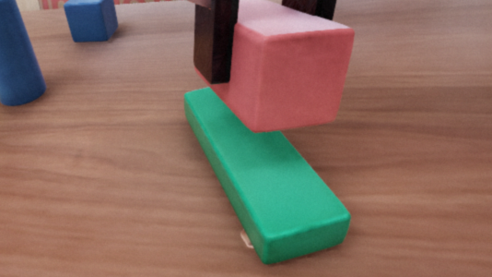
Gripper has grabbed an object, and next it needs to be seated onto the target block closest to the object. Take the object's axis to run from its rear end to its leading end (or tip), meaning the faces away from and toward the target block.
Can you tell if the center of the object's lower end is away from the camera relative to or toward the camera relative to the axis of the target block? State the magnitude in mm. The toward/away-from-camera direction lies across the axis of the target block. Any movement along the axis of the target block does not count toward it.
away, 5.5 mm
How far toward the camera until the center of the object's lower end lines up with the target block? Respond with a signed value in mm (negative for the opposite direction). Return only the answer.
+5.5
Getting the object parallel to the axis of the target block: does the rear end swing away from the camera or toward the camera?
toward
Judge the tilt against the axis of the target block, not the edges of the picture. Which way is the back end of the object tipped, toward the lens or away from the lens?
Away from the lens
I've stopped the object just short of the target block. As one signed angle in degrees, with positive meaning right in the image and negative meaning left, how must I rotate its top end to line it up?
-3.5°
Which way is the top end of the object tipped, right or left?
It's tipped right.
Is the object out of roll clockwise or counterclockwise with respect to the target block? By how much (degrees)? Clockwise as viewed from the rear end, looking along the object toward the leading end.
counterclockwise, 0.2°
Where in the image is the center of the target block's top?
(248, 138)
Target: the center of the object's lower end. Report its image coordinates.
(253, 93)
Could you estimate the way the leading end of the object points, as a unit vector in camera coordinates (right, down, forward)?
[0.03, 0.88, 0.47]
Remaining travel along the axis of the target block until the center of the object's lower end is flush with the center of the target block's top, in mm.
17.6 mm
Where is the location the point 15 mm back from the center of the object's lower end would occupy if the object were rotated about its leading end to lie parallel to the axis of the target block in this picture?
(254, 57)
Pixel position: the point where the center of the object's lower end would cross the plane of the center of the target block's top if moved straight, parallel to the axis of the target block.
(251, 130)
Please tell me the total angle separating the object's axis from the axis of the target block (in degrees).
10.0°
